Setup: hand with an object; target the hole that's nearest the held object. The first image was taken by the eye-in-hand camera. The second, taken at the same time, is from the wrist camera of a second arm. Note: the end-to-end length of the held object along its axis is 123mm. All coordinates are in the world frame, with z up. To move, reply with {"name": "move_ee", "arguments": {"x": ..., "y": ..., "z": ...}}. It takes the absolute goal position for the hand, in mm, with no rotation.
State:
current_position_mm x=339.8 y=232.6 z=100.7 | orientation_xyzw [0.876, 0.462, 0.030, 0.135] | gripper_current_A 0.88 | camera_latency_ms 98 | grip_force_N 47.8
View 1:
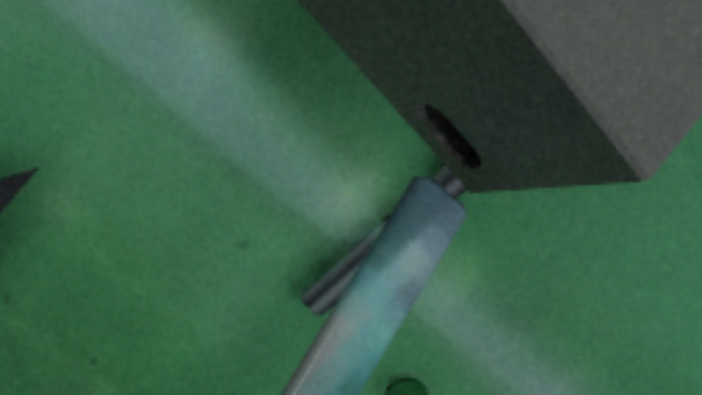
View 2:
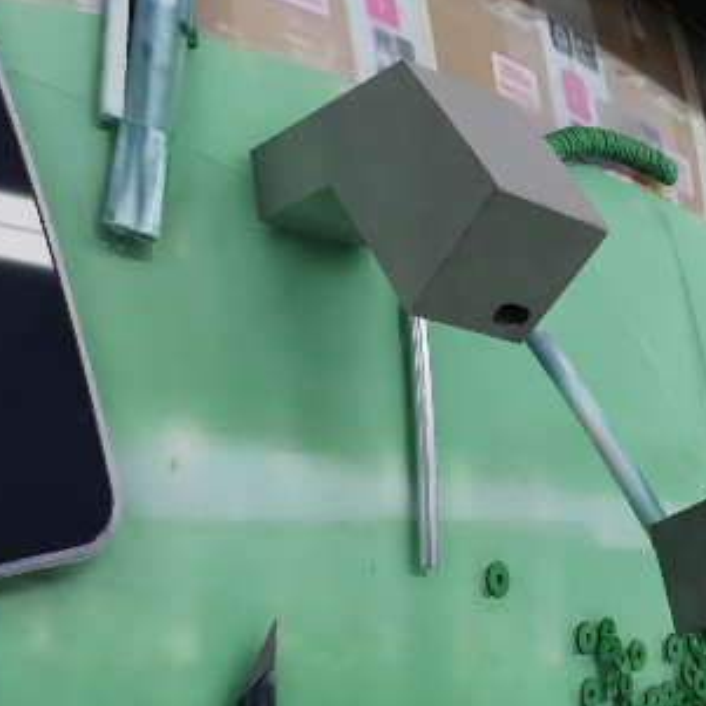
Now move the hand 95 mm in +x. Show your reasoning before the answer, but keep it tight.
Now at x=339.8 y=232.6 z=100.7
Move by x=95.0 y=0.0 z=0.0
x: 339.8 + 95.0 = 434.8
y: 232.6 + 0.0 = 232.6
z: 100.7 + 0.0 = 100.7
So: {"name": "move_ee", "arguments": {"x": 434.8, "y": 232.6, "z": 100.7}}
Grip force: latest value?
47.8 N
